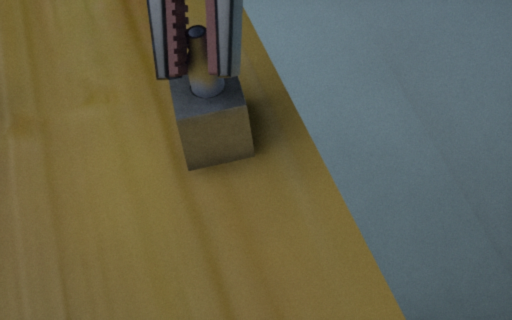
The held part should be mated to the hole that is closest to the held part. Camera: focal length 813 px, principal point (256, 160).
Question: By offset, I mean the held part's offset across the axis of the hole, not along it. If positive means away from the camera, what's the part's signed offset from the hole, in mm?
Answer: -1.7 mm
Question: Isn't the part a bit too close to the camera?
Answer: Yes
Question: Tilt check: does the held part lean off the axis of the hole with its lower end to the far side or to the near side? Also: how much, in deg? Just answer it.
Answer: far side, 4°
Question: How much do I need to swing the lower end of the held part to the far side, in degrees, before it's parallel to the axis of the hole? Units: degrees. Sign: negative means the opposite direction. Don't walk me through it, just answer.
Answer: -4
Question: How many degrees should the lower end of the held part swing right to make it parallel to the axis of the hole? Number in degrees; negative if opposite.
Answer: -1
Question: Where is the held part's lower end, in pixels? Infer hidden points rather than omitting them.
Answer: (208, 86)
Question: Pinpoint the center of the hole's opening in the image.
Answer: (208, 85)
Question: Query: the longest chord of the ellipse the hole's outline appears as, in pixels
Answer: 39 px
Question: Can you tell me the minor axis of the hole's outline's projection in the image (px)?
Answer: 24 px
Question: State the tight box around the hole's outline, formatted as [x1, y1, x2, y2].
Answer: [189, 73, 227, 98]
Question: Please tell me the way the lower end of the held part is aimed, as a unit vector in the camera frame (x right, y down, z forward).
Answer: [0.12, 0.65, 0.75]
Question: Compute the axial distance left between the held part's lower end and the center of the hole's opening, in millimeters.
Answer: 1.1 mm
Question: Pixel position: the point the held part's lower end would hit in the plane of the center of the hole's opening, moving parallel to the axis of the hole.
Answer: (208, 88)
